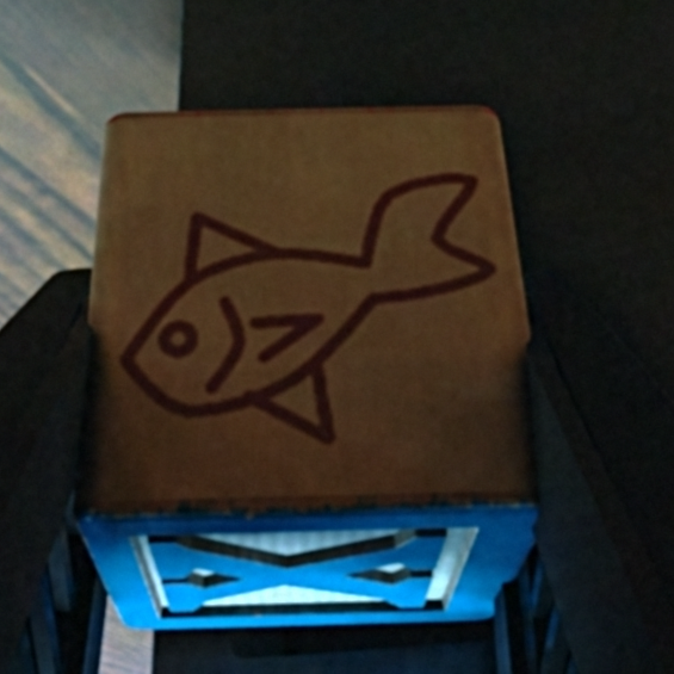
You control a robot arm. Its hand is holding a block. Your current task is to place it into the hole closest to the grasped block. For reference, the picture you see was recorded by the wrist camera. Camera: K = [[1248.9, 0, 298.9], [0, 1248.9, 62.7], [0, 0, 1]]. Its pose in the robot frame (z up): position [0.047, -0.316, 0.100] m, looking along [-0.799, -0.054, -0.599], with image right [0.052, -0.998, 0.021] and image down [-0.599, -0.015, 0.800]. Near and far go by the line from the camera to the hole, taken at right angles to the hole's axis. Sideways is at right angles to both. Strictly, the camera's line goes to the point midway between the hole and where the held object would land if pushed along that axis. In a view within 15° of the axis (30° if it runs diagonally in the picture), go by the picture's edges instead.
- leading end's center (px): (304, 441)
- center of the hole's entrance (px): (405, 452)
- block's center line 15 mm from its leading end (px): (306, 373)
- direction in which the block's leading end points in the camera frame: [0.00, 0.60, 0.80]
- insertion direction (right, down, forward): [0.23, 0.58, 0.78]
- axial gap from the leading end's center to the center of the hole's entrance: 0.44 cm
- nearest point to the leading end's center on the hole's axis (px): (396, 435)
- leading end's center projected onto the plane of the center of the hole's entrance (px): (316, 458)

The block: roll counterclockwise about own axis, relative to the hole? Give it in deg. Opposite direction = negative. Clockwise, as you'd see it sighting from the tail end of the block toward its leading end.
0

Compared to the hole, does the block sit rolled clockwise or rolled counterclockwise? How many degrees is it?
0 deg

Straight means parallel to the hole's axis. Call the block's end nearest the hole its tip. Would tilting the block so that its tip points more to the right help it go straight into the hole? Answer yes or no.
yes

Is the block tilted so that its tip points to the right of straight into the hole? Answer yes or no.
no

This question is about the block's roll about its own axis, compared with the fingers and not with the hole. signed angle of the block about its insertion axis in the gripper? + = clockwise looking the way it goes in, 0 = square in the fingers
-2°

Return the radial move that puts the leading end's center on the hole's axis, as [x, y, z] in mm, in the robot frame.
[2.3, -7.7, 0.3]

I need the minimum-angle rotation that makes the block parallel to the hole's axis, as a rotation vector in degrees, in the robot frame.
[0, 0, 14]

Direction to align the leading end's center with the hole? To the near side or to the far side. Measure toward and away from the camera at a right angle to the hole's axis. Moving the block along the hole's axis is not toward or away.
near side

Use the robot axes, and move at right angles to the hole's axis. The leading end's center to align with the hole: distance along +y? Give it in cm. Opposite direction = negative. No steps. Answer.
-0.77
